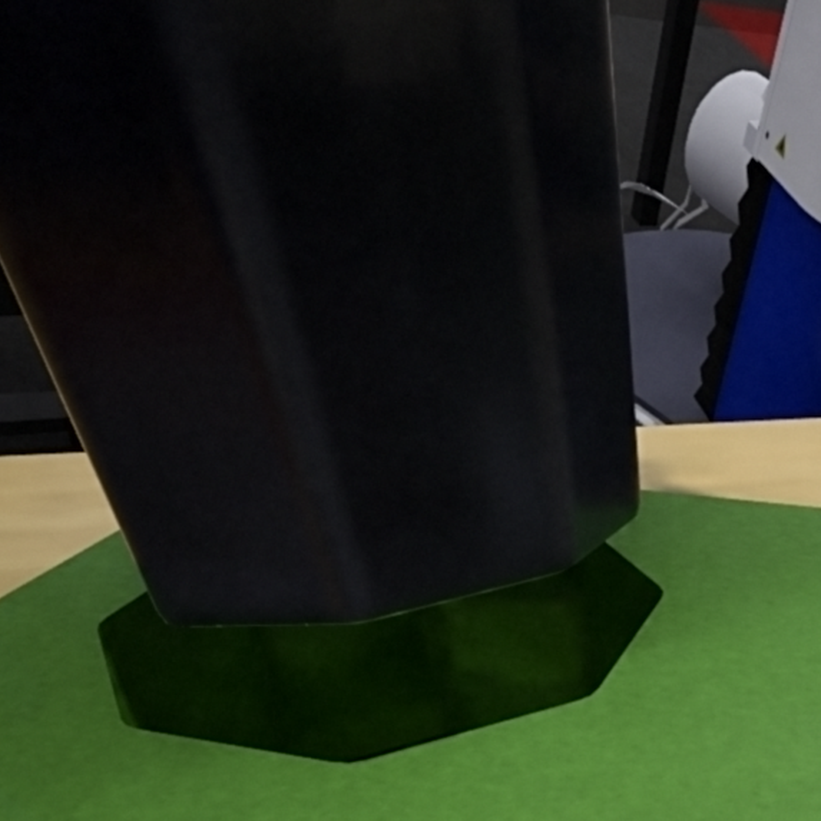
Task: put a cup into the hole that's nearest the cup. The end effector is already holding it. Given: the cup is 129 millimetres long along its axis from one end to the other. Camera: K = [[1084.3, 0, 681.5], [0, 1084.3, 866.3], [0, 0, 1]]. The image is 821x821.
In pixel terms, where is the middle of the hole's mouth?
(386, 607)
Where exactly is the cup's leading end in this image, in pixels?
(398, 552)
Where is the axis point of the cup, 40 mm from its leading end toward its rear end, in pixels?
(292, 129)
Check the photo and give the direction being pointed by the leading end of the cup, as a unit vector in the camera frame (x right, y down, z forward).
[0.12, 0.85, 0.51]
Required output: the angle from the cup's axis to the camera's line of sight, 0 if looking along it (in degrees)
78 deg
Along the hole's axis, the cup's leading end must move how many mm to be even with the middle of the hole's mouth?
5.2 mm
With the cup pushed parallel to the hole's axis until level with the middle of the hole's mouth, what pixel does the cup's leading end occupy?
(406, 595)
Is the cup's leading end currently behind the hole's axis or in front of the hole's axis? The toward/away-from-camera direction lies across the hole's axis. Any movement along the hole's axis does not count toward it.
behind
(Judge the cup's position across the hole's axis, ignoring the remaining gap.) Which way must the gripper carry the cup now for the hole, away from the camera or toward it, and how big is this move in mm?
Toward the camera, 2.5 mm.
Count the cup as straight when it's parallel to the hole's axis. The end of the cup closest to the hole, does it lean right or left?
It leans right.
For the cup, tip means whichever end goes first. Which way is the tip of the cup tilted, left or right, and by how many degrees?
Right, 3 degrees
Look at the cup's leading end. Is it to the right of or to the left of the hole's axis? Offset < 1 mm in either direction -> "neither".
right
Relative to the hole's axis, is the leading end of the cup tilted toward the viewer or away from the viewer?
toward
